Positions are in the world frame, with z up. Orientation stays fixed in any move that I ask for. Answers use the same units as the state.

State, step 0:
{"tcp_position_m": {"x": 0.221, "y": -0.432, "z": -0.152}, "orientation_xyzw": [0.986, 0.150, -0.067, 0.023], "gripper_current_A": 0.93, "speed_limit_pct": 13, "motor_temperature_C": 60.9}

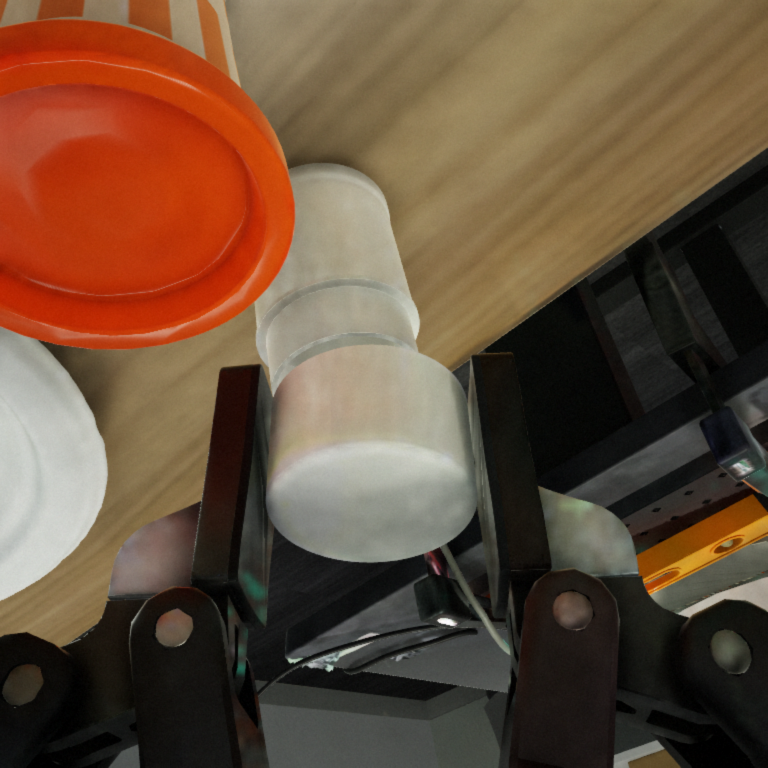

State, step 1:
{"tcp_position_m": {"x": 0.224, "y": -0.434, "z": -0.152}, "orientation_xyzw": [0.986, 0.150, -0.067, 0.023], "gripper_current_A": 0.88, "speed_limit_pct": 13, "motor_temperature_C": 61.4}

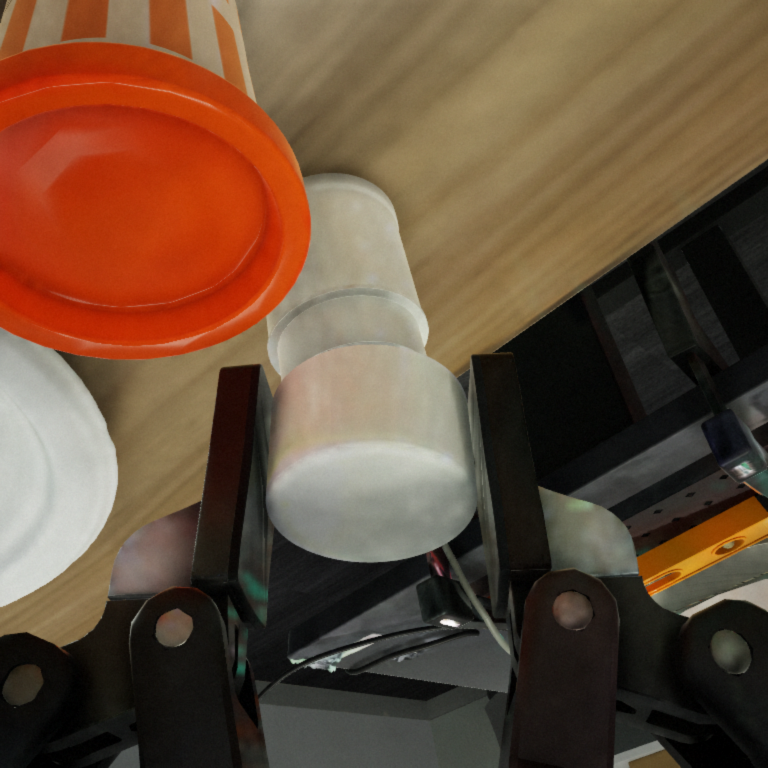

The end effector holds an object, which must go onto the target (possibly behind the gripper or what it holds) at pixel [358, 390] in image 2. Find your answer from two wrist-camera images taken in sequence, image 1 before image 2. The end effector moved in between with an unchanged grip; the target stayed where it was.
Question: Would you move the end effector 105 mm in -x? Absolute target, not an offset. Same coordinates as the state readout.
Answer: {"x": 0.119, "y": -0.434, "z": -0.152}
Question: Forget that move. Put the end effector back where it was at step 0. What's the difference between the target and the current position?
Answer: {"x": -0.003, "y": 0.002, "z": 0.000}
